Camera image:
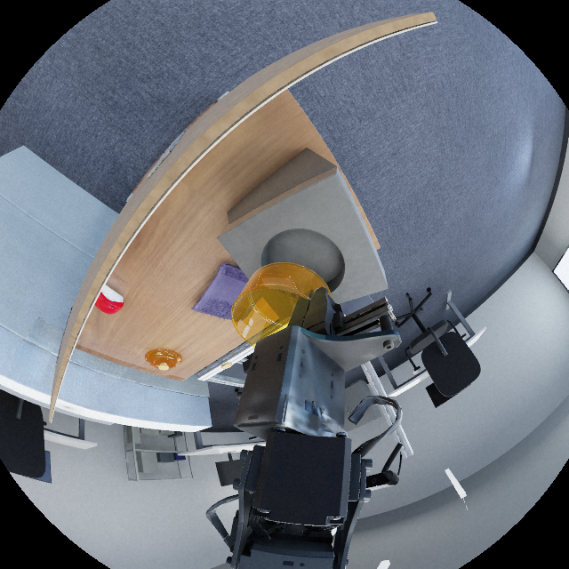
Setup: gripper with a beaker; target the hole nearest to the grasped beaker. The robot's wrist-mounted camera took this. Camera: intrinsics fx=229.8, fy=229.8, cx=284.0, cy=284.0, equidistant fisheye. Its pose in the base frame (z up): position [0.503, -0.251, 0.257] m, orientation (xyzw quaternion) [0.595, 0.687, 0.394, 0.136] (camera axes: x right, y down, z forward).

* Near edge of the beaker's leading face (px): [298, 263]

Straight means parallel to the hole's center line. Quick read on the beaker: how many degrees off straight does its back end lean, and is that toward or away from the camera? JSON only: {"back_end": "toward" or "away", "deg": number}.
{"back_end": "toward", "deg": 2}

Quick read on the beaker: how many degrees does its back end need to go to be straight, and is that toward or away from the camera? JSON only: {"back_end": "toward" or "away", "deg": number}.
{"back_end": "away", "deg": 2}

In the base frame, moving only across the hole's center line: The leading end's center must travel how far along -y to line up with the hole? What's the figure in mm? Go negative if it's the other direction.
-2.2
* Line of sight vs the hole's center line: 36 degrees
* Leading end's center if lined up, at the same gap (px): [297, 284]
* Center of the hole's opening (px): [302, 267]
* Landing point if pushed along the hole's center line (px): [294, 280]
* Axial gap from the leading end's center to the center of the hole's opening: 26.8 mm

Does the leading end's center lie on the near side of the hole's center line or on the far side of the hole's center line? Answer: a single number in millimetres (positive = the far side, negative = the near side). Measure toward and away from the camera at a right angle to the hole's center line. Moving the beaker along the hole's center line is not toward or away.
18.4

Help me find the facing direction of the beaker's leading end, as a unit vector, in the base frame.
[0.03, 0.50, -0.86]

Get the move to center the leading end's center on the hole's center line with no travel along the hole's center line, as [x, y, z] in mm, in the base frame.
[-18.6, 2.2, 1.2]

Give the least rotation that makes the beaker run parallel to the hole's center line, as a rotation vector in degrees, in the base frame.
[0, 2, 1]
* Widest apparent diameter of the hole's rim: 85 px
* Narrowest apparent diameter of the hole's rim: 69 px

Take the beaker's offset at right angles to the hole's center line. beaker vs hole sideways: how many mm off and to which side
3.9 mm, left
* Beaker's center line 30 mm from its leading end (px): [281, 320]
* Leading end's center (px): [289, 298]
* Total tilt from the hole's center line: 2 degrees
